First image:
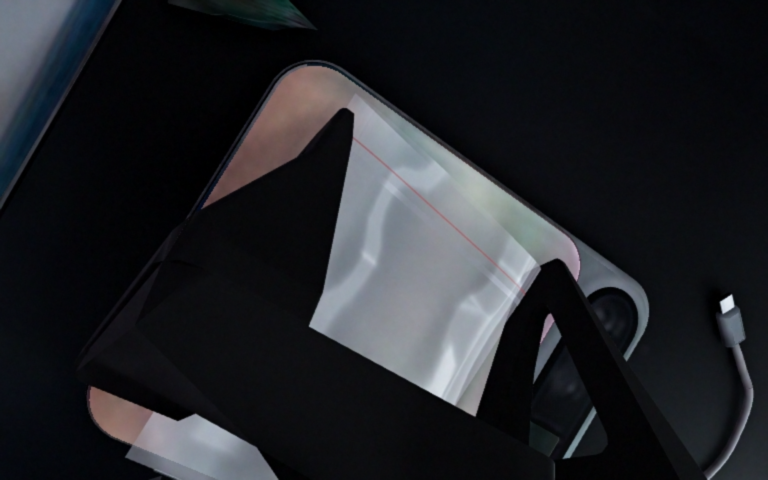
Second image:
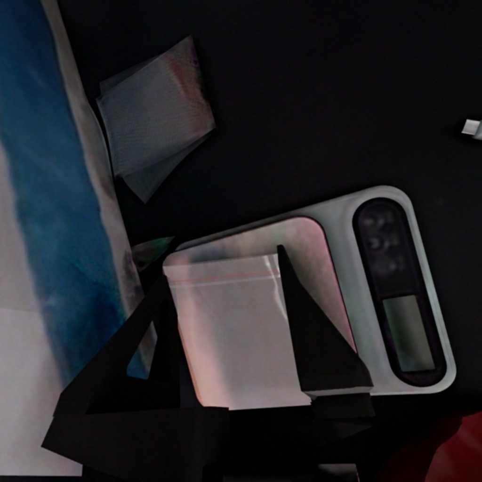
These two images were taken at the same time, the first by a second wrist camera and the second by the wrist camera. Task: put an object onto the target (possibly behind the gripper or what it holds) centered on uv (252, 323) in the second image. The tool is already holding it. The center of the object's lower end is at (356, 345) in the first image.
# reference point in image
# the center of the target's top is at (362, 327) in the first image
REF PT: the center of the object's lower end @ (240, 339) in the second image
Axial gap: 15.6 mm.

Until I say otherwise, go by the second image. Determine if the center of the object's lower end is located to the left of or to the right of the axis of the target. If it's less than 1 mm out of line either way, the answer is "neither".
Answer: Left
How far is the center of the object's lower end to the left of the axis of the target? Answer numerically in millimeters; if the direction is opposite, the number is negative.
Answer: 3.3
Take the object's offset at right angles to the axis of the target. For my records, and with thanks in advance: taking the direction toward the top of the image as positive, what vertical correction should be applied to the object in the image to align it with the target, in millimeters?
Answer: +4.1 mm
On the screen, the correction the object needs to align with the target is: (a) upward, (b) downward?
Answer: (a) upward
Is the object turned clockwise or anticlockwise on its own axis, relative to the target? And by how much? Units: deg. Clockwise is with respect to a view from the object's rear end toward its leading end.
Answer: 1° clockwise
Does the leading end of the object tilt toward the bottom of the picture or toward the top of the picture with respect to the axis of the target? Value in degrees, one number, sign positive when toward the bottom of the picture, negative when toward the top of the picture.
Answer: -1
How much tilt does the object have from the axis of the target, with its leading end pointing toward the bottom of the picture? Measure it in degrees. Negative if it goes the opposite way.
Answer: -1
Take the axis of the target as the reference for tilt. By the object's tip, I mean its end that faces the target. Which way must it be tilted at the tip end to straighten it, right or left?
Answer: right
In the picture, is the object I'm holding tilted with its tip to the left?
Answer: Yes
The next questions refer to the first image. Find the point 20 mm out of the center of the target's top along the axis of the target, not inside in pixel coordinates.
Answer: (378, 347)
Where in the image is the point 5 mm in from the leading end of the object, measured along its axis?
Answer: (361, 352)
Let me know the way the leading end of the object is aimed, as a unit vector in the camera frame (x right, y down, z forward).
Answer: [-0.30, -0.20, 0.93]
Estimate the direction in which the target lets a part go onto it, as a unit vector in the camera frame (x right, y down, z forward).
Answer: [-0.27, -0.13, 0.96]
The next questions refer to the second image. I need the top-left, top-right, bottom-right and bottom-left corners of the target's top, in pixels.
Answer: (156, 255), (318, 209), (373, 410), (199, 413)
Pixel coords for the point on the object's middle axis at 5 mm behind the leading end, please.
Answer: (238, 343)
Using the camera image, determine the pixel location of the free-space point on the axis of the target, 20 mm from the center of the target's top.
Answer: (243, 337)
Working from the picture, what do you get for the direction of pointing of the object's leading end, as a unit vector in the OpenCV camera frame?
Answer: [0.23, -0.11, 0.97]
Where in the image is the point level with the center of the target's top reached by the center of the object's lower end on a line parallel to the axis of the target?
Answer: (247, 328)
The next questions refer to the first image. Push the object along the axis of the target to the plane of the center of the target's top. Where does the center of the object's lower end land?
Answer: (346, 329)
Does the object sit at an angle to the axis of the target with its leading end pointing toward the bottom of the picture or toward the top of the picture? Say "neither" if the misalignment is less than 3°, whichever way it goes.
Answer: Up
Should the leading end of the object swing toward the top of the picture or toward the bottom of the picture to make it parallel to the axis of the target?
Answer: Down
